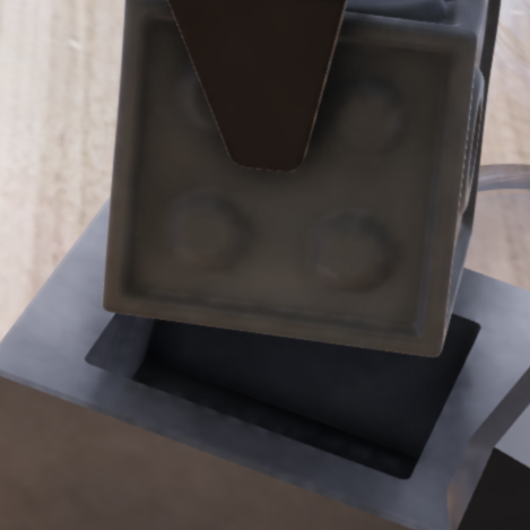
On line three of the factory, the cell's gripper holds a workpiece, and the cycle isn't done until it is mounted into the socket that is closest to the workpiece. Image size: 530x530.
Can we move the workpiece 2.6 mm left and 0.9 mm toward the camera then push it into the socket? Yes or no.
No. That move goes the wrong way. Tilt the workpiece's upper end 9.8 degrees right and 7.1 degrees toward the camera, pivoting on its leading end. Twist it 6.1 degrees clockwise, as seen from its upper end. Shift the workpiece 2.6 mm right and 0.9 mm toward the camera. Then guide it straight in.

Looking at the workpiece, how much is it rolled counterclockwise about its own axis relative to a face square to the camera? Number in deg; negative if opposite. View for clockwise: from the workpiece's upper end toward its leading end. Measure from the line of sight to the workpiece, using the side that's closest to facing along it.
-6.1

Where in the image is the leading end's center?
(293, 275)

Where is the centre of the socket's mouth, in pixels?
(289, 342)

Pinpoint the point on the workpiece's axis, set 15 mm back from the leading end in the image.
(301, 191)

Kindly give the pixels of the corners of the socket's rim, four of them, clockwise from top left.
(183, 216), (483, 324), (408, 481), (81, 361)

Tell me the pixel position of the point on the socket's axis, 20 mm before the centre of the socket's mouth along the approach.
(319, 242)

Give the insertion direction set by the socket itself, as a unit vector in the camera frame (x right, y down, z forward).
[-0.24, 0.84, 0.48]

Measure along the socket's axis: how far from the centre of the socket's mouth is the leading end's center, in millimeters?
12.1 mm
